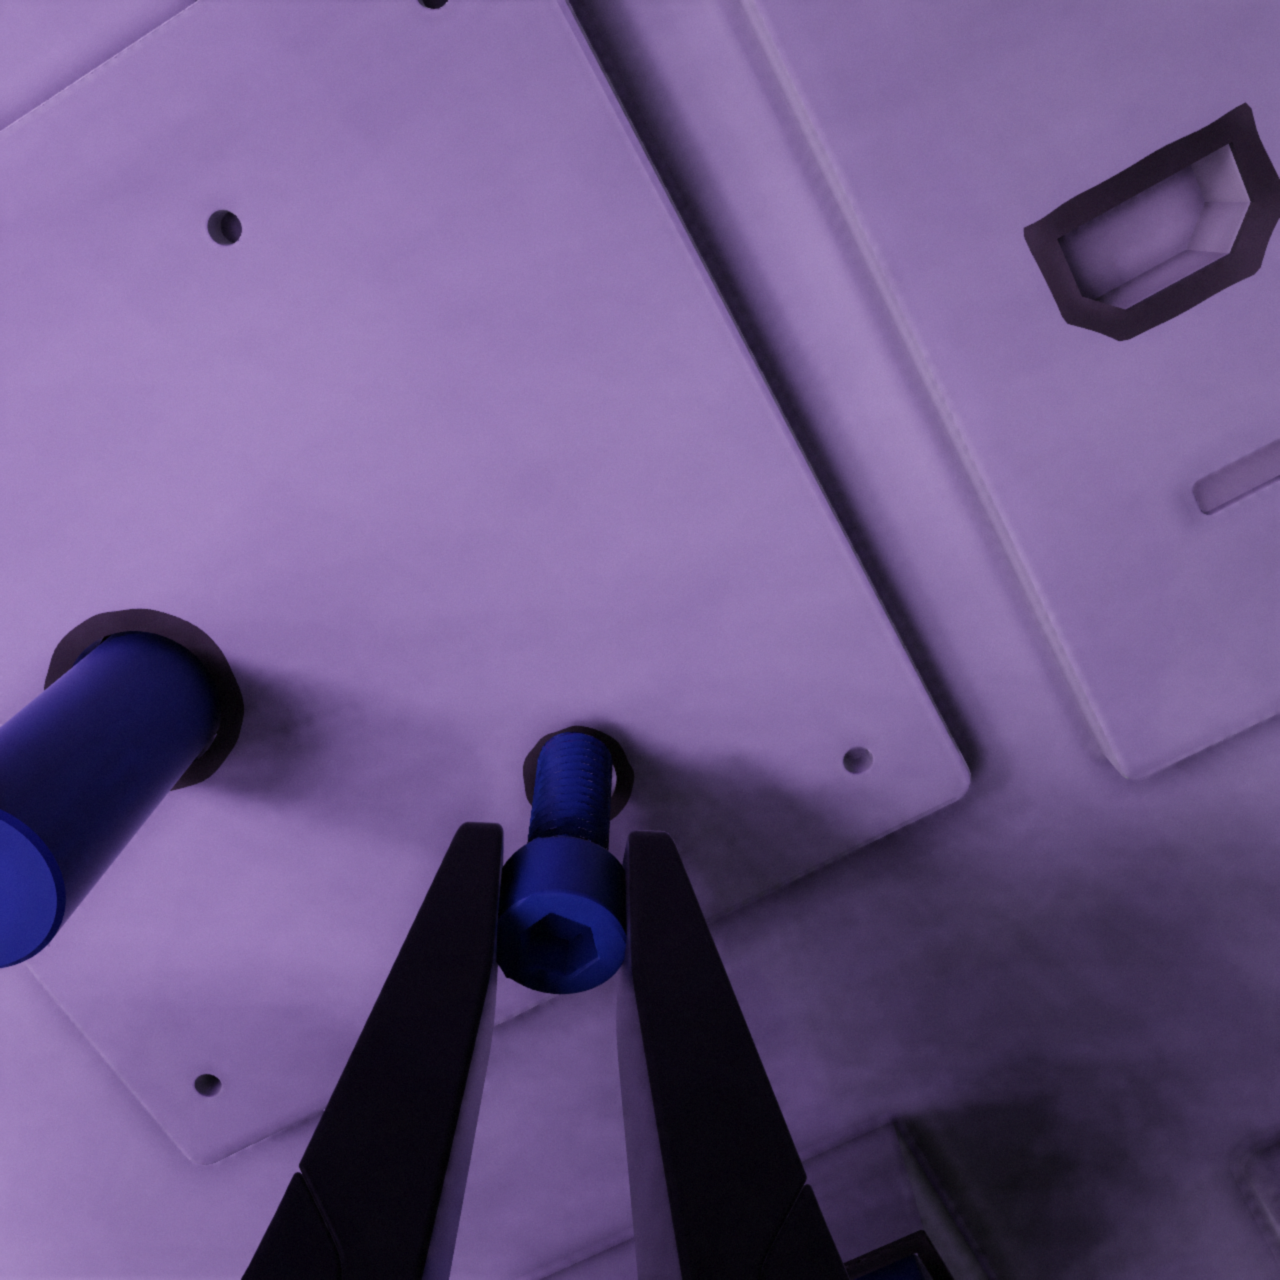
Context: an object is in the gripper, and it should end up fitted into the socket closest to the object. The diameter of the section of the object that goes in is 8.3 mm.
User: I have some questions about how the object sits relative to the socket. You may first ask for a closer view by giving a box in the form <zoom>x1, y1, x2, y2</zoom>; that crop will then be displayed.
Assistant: <zoom>330, 590, 770, 1030</zoom>
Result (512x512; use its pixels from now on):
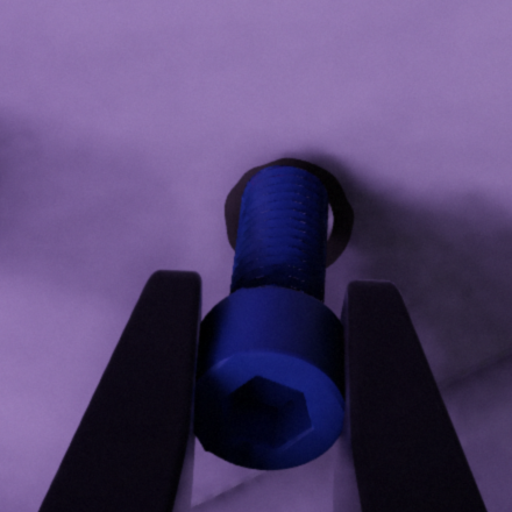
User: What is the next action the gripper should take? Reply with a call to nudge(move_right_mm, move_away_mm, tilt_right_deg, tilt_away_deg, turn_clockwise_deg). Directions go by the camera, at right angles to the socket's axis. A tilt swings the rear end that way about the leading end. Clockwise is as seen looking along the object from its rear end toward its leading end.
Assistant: nudge(0.5, 4.5, 0, -11, 0)
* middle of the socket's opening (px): (288, 220)
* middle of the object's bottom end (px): (285, 196)
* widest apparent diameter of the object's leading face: 87 px
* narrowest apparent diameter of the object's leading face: 70 px
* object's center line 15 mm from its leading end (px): (276, 298)
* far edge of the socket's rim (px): (284, 260)
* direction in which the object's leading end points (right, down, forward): [0.01, -0.50, 0.87]
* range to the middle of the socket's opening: 14.6 cm
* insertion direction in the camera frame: [-0.01, -0.33, 0.95]
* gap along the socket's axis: 4.4 mm
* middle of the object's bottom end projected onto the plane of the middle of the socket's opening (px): (287, 177)
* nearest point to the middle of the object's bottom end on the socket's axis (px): (286, 240)
